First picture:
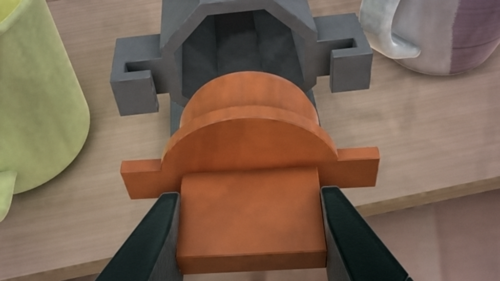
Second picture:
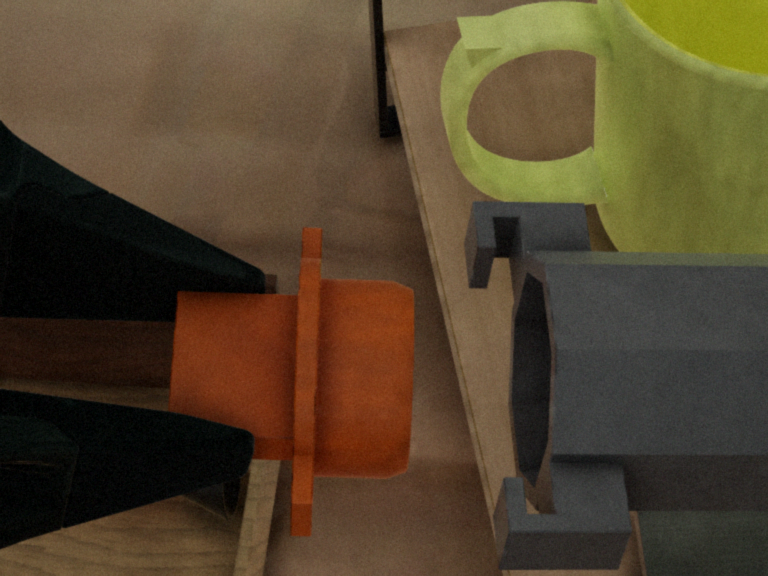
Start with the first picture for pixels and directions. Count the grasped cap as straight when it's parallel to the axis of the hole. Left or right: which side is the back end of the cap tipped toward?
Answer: Left
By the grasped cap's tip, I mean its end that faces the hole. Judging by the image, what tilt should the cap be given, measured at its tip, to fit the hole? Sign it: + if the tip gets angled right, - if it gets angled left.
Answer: -5°
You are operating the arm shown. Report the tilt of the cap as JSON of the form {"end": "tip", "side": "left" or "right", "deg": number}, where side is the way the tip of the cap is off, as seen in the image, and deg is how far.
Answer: {"end": "tip", "side": "right", "deg": 5}
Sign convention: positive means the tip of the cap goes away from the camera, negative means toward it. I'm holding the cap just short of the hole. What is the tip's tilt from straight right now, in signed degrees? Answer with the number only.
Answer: -4
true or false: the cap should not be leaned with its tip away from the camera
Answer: false
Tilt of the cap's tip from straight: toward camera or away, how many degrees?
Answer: Toward, 4°
